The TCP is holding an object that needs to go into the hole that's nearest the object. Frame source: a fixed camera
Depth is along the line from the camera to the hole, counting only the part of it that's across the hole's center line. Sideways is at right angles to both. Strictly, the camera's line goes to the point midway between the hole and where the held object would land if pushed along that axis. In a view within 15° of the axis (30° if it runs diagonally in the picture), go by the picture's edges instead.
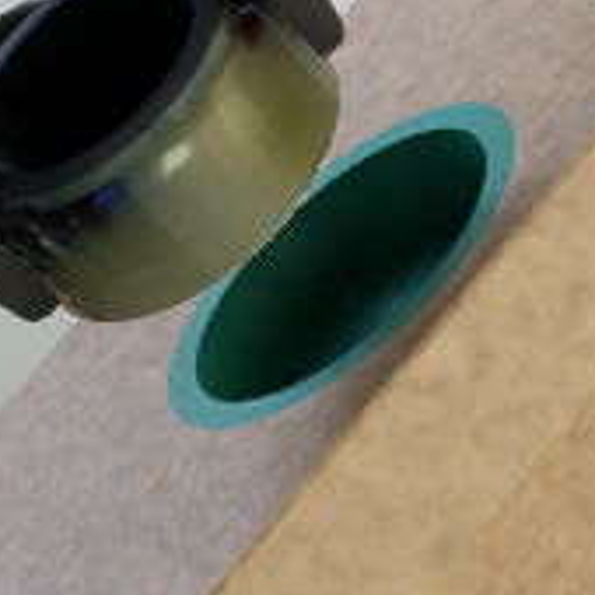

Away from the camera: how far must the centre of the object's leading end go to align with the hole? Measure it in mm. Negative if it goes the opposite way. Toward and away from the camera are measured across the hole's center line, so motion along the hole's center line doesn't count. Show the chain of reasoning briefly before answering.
Leading end at (198, 184), hole at (340, 263)
Gap along the axis ≈ 19.5 mm
Pushed straight in, it lands at (324, 320)
Its miss has a component of 31.1 px toward the camera
Scale that way ≈ 3.92 px/mm
Offset = 31.1 / 3.92 = 7.9 mm
So: +7.9

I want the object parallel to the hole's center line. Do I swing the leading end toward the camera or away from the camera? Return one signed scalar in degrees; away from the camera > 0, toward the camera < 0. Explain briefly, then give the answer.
If it were straight, the object would be seen about 69° from end-on
It's seen about 59° from end-on
Its back end leans 69 - 59 = 10° toward the camera, so its leading end points away from the camera
So: -10

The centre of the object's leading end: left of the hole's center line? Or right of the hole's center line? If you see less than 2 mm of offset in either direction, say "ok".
Left
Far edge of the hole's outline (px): (292, 212)
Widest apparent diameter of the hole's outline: 372 px
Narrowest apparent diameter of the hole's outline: 143 px
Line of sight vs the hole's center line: 67°
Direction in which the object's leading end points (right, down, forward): [0.56, 0.63, 0.54]
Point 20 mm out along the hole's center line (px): (212, 124)
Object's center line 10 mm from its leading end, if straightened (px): (132, 113)
